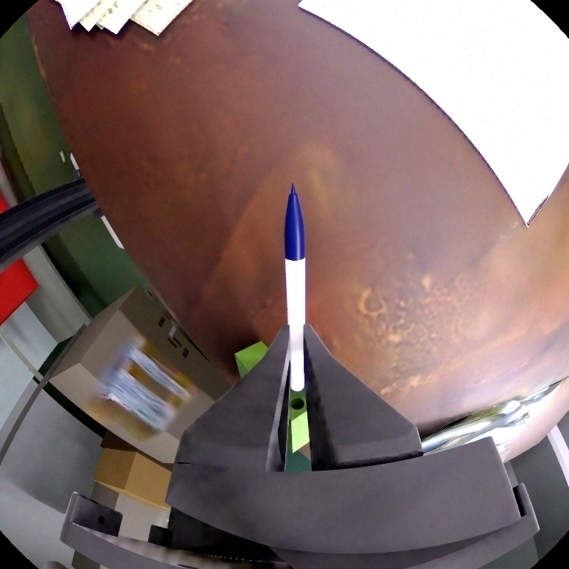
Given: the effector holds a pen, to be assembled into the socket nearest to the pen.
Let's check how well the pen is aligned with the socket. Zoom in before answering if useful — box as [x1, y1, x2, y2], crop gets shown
[240, 340, 340, 440]
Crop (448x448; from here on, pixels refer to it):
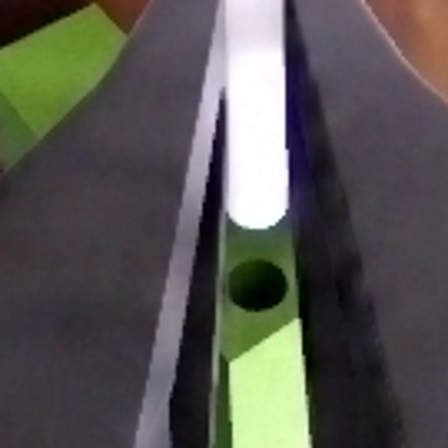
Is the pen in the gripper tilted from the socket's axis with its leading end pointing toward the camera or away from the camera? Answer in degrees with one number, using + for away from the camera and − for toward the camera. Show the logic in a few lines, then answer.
If it were straight, the pen would be seen about 36° from end-on
It's seen about 37° from end-on
Its tail end leans 37 - 36 = 1° away from the camera, so its leading end points toward the camera
Answer: -1
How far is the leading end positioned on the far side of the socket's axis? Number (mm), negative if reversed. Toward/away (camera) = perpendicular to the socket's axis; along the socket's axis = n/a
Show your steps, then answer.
Leading end at (256, 204), socket at (256, 285)
Gap along the axis ≈ 15.0 mm
Pushed straight in, it lands at (257, 266)
Its miss has a component of 18.6 px away from the camera
Scale that way ≈ 6.07 px/mm
Offset = 18.6 / 6.07 = 3.1 mm
Answer: +3.1
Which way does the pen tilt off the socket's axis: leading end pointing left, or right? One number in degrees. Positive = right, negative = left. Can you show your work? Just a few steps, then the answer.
Leading end at (256, 204)
30 mm back along its center line: (254, 41)
If it were straight, that would be at (254, 45)
The difference has a component of 0.1 px left
At about 9.19 px/mm, that's 0.1 / 9.19 = 0.0 mm
Its tail end leans asin(0.0 / 30) = 0° that way
Answer: 0
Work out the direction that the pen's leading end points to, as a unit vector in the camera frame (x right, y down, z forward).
[0.04, 0.86, 0.51]
